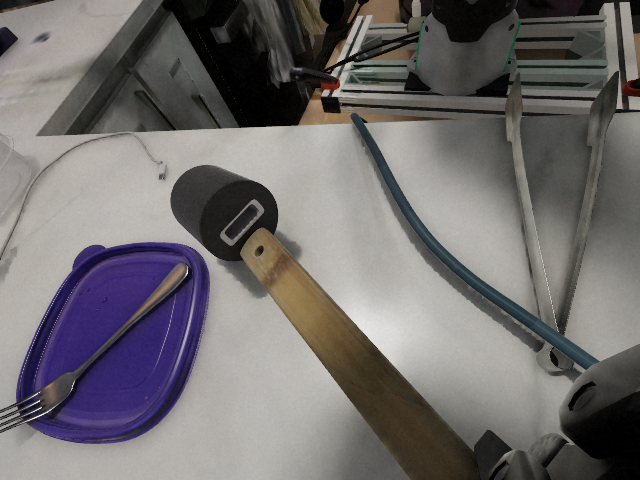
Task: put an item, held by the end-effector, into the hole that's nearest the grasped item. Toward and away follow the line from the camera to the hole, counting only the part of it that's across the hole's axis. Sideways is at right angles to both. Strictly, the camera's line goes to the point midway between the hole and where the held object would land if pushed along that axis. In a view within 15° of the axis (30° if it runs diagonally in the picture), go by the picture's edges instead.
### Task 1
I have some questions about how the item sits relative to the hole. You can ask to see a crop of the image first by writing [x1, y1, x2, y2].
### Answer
[190, 170, 340, 320]
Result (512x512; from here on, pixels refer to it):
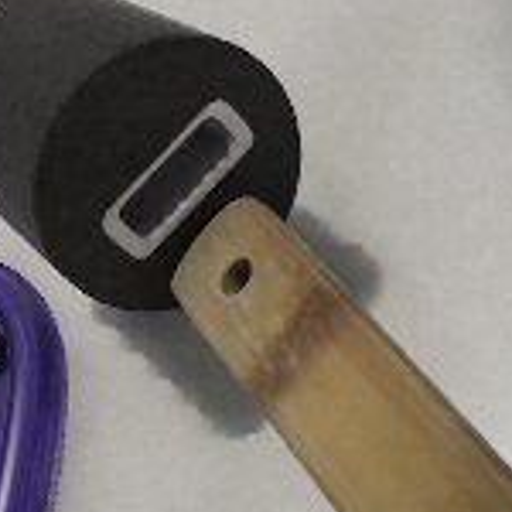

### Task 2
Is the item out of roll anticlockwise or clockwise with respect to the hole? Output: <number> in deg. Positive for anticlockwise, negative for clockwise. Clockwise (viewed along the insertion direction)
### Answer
10.3

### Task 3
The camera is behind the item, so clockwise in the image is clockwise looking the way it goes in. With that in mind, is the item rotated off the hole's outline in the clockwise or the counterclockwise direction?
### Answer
It's rotated off in the counterclockwise direction.

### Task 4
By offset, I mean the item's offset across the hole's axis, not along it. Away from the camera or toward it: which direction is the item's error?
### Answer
Away from the camera.

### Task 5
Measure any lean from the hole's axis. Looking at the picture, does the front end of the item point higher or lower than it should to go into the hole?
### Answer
higher

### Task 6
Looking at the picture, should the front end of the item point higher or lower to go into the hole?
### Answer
lower

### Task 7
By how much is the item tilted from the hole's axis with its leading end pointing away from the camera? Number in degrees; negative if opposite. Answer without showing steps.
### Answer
1.2

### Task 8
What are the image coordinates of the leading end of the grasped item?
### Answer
(212, 239)

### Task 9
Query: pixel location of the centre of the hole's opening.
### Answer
(180, 179)

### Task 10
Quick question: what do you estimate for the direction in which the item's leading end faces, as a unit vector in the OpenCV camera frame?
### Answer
[-0.55, -0.45, 0.71]

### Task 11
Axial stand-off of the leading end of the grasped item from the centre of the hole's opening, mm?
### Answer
3 mm

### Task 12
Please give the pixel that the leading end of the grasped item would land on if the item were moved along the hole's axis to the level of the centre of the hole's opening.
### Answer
(204, 234)
